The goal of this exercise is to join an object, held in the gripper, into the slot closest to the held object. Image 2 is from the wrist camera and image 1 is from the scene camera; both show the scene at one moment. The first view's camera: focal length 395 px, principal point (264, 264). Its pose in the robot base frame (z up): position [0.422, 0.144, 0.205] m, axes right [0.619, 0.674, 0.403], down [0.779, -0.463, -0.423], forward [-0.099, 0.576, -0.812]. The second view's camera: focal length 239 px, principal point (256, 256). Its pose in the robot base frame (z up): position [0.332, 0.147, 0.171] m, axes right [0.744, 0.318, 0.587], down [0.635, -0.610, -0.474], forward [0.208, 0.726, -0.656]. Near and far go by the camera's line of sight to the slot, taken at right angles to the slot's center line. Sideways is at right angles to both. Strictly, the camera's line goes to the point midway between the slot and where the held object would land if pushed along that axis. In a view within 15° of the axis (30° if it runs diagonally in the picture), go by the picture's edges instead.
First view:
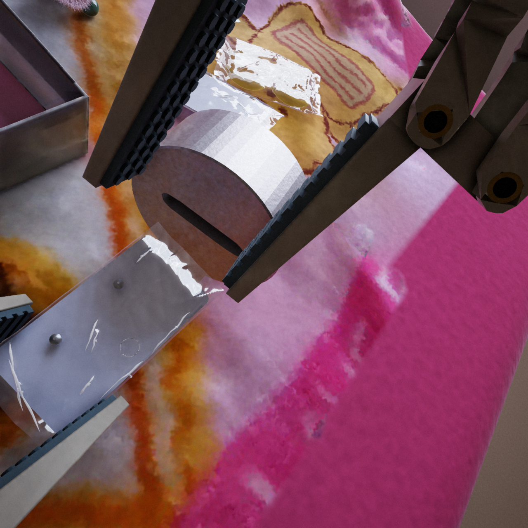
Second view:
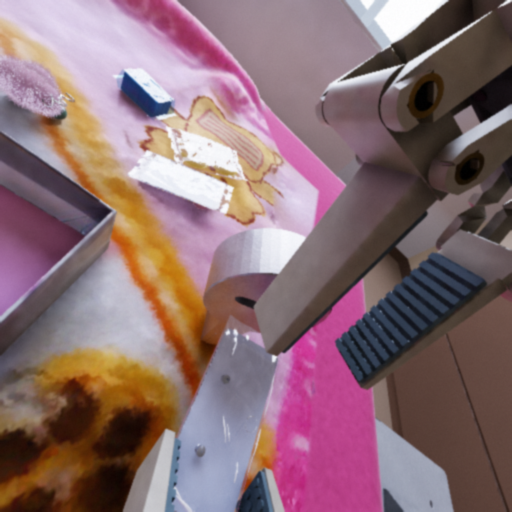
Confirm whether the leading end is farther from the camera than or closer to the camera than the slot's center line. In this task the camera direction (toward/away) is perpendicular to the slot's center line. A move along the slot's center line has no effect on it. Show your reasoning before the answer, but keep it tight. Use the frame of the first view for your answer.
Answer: The first view: leading end at (191, 255), slot at (203, 225)
The second view: leading end at (258, 331), slot at (266, 310)
Let g be the gap along the axis, d the offset away from the first view's camera, and s the offset to the right in the first view
s ≈ 4.1 mm
In the first view it looks 12.2 mm out along the axis: 0.82 g + 0.57 d - 0.01 s = 12.2
In the second view it looks -3.9 mm across the axis (right is positive): -0.68 d + 0.74 s = -3.9
Solving: g = 7.8 mm, d = 10.2 mm
So: farther
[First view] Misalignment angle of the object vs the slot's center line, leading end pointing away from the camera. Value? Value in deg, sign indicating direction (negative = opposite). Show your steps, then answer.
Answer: If it were straight, the object would be seen about 60° from end-on
It's seen about 73° from end-on
Its tail end leans 73 - 60 = 13° farther from the camera, so its leading end points closer to the camera
So: -13
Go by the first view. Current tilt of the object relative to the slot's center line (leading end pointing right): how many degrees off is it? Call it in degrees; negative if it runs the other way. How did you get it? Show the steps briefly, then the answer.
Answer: Leading end at (191, 255)
50 mm back along its center line: (85, 344)
If it were straight, that would be at (105, 358)
The difference has a component of 25.0 px left
At about 3.02 px/mm, that's 25.0 / 3.02 = 8.3 mm
Its tail end leans asin(8.3 / 50) = 10° that way, so its leading end points right
So: 10
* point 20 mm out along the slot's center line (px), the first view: (172, 260)
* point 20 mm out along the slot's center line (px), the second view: (264, 348)
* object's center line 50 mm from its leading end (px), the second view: (218, 439)
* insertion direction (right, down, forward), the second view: [0.07, -0.78, 0.63]
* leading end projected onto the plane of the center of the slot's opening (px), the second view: (259, 317)
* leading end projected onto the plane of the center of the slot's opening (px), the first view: (201, 243)
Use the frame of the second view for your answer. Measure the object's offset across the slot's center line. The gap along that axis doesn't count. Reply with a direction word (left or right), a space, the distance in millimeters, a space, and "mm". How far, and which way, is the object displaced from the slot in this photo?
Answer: left 3.8 mm
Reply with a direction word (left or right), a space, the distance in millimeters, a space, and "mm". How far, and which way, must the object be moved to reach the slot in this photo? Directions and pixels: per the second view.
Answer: right 3.8 mm
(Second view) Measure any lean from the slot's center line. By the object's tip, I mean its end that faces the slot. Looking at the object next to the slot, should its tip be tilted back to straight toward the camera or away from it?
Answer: Its tip should be tilted back away from the camera.
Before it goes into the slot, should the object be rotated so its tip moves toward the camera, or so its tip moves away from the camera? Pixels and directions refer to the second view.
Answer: It should be rotated so its tip moves away from the camera.
